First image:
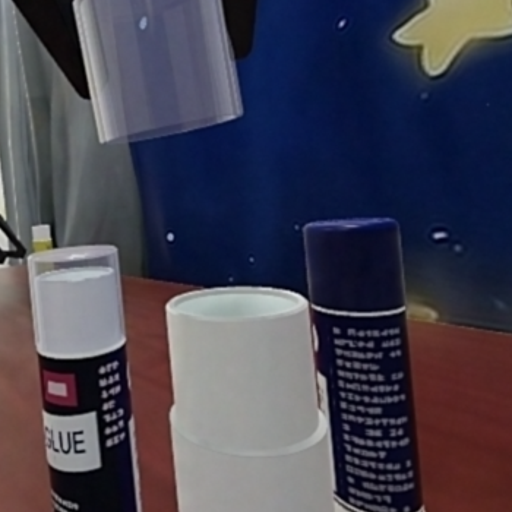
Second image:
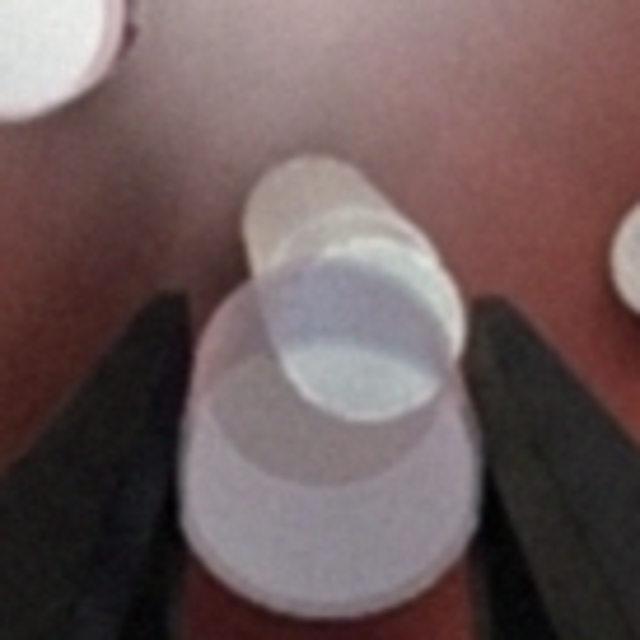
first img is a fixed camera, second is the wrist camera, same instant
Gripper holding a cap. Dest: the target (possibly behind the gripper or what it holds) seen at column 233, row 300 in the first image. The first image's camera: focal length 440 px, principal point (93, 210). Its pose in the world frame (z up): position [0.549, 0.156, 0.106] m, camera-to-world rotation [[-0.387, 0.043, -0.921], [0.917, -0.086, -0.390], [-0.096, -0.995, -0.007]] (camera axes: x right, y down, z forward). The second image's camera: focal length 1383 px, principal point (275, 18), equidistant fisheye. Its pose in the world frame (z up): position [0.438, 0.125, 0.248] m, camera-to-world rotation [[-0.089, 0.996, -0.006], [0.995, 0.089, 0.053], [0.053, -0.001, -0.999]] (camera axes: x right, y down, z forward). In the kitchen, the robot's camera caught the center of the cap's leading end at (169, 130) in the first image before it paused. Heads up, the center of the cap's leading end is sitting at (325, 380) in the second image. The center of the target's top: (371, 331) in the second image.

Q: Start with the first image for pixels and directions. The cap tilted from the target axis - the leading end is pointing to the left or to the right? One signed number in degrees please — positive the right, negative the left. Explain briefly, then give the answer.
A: Leading end at (169, 130)
20 mm back along its center line: (149, 16)
If it were straight, that would be at (158, 17)
The difference has a component of 9.1 px to the left
At about 5.82 px/mm, that's 9.1 / 5.82 = 1.6 mm
Its rear end leans asin(1.6 / 20) = 5° that way, so its leading end points to the right
=> 5
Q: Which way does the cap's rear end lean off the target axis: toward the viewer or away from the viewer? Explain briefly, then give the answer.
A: If it were straight, the cap would be seen about 99° from end-on
It's seen about 94° from end-on
Its rear end leans 99 - 94 = 5° toward the viewer, so its leading end points away from the viewer
=> toward
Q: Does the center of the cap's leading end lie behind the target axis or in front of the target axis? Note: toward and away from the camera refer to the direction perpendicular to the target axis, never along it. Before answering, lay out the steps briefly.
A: The first image: leading end at (169, 130), target at (233, 300)
The second image: leading end at (325, 380), target at (371, 331)
Let g be the gap along the axis, d the offset away from the first image's camera, and s the offset to the right in the first image
s ≈ -8.0 mm
In the first image it looks 29.8 mm out along the axis: 0.97 g + 0.23 d + 0.01 s = 29.8
In the second image it looks 2.0 mm out along the axis: 0.25 g - 0.88 d + 0.39 s = 2.0
Solving: g = 30.2 mm, d = 2.7 mm
=> behind
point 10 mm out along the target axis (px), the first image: (228, 241)
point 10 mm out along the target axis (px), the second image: (382, 351)
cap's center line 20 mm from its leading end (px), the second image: (329, 463)
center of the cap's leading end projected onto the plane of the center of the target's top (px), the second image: (303, 314)
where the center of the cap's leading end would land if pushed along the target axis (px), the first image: (185, 299)
